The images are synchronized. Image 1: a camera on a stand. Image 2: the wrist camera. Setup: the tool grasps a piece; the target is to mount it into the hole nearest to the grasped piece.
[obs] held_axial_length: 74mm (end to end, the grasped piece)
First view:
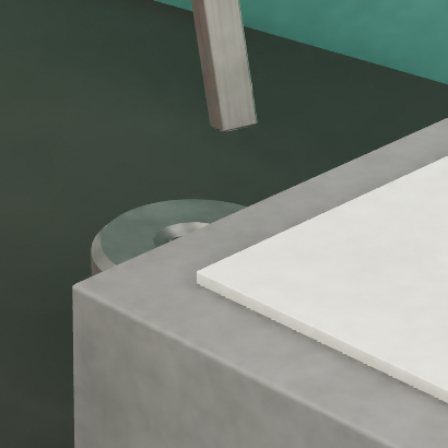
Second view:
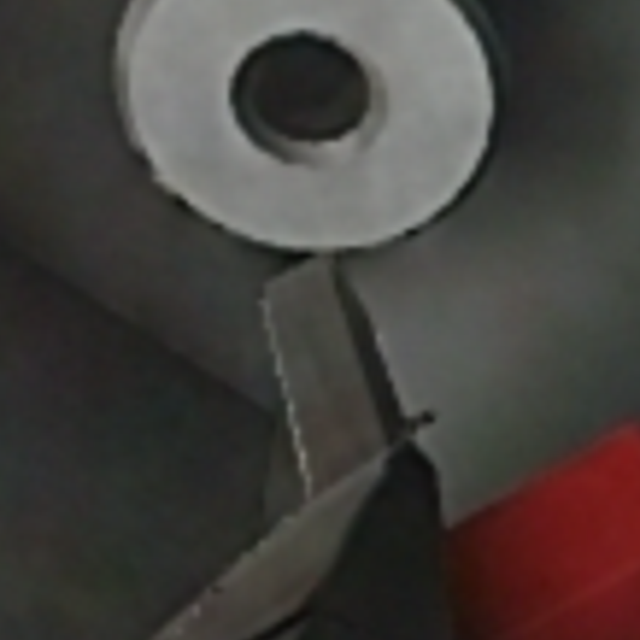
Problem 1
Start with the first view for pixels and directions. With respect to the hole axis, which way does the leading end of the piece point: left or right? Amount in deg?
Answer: 9° right
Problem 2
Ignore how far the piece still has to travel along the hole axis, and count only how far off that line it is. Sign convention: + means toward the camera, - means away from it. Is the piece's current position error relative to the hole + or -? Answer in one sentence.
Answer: The error is -.
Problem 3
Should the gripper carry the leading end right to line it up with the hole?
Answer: no
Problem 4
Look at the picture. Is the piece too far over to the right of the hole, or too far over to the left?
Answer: right
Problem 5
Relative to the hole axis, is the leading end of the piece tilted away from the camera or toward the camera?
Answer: toward
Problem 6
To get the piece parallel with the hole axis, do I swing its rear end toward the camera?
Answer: yes
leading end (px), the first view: [234, 126]
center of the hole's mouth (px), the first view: [194, 240]
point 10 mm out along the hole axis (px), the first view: [195, 198]
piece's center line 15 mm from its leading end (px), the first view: [223, 56]
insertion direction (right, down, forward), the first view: [-0.01, 0.88, 0.47]
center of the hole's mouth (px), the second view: [308, 100]
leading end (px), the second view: [311, 295]
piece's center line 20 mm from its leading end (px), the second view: [338, 387]
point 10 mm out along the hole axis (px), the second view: [300, 147]
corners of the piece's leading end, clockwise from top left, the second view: [256, 284], [326, 246], [366, 306], [297, 344]
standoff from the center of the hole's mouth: 0.0261 m
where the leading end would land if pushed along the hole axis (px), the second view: [331, 160]
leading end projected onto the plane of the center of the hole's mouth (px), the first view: [232, 238]
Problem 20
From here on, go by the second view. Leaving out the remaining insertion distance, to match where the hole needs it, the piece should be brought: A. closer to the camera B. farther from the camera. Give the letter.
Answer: A
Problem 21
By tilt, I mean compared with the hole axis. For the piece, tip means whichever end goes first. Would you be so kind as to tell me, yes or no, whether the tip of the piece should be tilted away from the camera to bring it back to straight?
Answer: No
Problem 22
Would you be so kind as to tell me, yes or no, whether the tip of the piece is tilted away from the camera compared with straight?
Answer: Yes
